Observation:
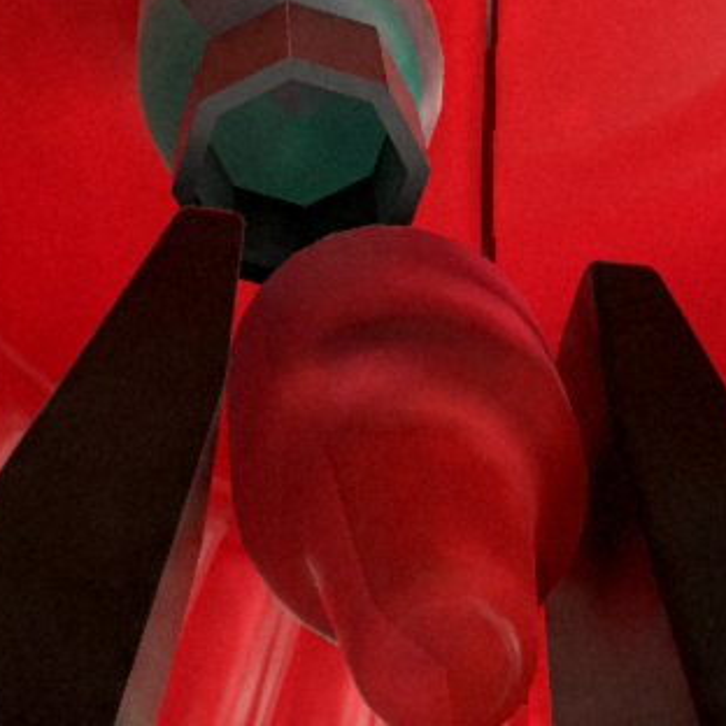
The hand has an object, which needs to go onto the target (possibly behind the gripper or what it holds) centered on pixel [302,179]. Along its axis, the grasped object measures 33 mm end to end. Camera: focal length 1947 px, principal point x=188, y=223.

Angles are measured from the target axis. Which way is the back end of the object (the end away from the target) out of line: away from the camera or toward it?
Toward it
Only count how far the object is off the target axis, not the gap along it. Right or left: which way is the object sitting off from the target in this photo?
right
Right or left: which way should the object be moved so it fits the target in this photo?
left
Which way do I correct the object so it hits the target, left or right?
left
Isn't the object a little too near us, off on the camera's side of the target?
No
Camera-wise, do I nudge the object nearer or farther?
nearer
